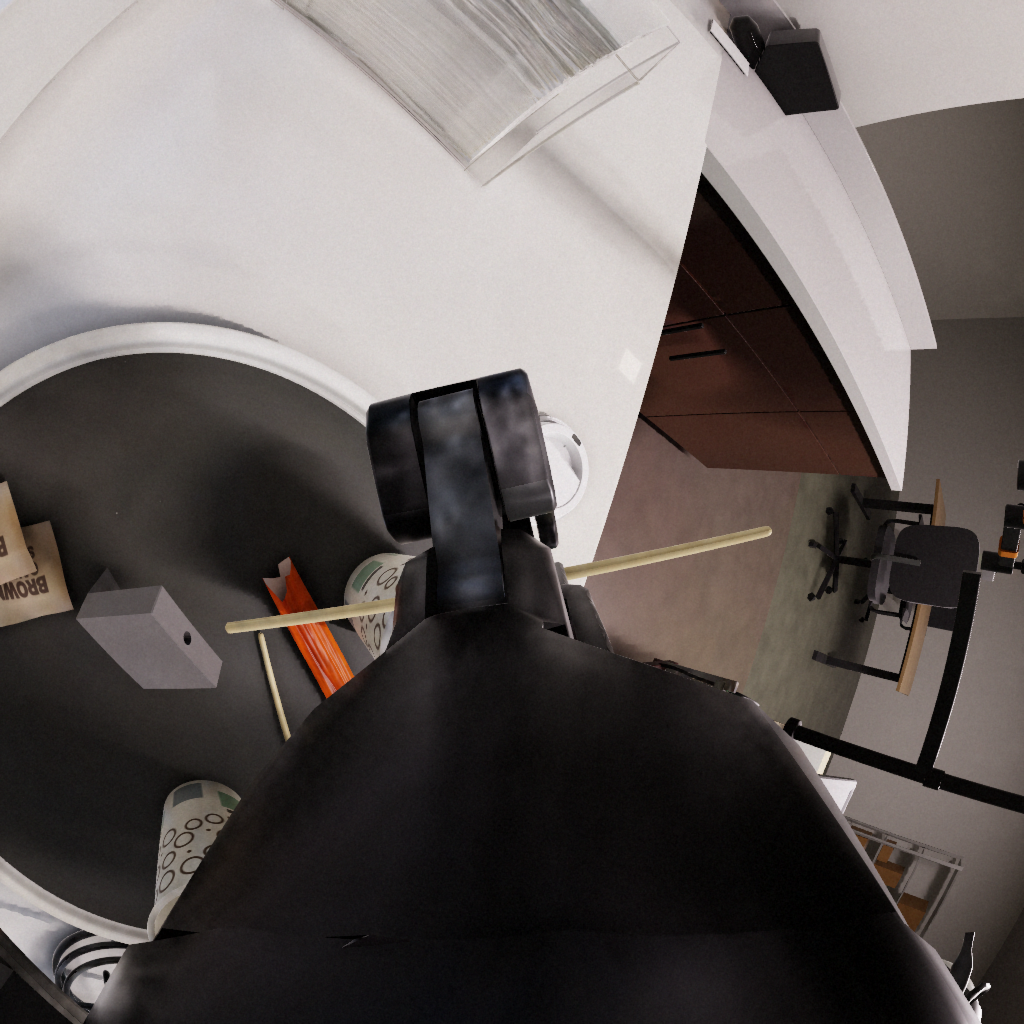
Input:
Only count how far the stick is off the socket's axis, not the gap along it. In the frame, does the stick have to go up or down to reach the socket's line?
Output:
It has to go down in the frame.
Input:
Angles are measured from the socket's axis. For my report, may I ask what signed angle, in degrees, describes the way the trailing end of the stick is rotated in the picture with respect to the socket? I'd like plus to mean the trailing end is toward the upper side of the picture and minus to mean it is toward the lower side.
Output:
+1.8°
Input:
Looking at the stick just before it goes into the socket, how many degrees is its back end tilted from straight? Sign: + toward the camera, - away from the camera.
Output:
+10.3°
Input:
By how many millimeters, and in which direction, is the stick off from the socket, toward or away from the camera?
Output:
1.8 mm away from the camera
